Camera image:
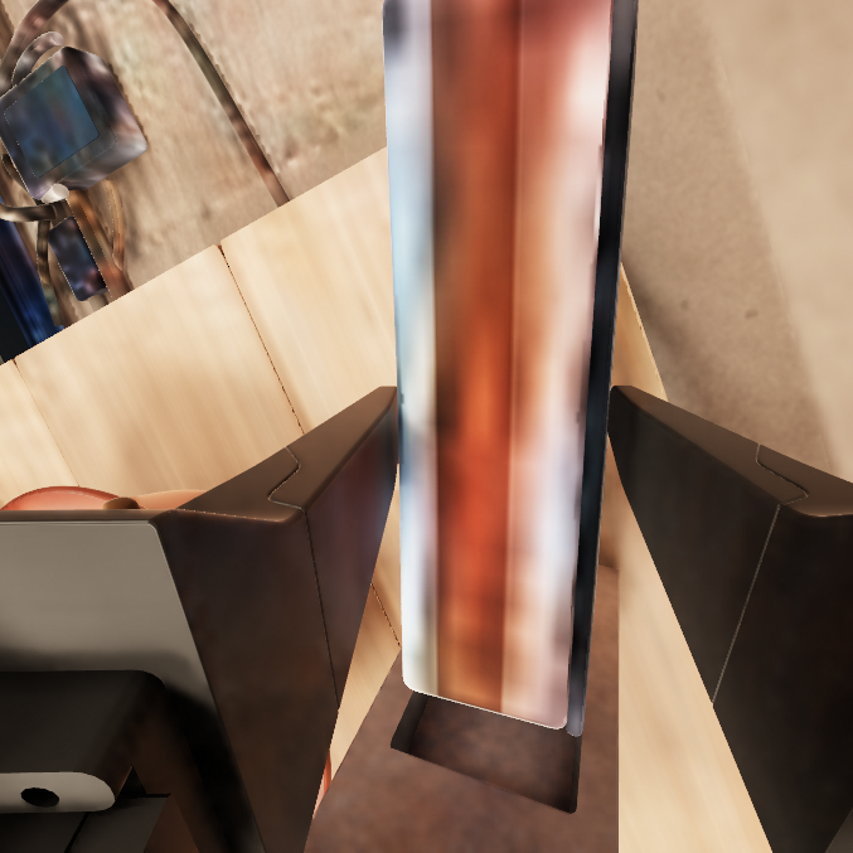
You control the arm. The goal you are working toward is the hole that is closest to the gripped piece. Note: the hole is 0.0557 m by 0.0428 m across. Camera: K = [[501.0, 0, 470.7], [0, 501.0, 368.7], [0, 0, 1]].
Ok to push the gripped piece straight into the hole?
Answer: No. Tilt the gripped piece's back end 5° right and 2° toward the camera, pivoting on its leading end. Then push it straight in.

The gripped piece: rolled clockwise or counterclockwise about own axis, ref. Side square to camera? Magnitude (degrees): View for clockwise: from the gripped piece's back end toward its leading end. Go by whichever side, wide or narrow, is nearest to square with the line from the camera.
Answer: 11° clockwise

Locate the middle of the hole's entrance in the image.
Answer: (504, 675)

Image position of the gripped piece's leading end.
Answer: (514, 628)

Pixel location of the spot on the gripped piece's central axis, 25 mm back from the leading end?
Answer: (516, 543)

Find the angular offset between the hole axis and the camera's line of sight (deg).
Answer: 42

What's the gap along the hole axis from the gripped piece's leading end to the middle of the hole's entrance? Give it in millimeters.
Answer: 15.9 mm

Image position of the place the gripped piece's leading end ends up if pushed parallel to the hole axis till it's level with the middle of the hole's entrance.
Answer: (507, 675)
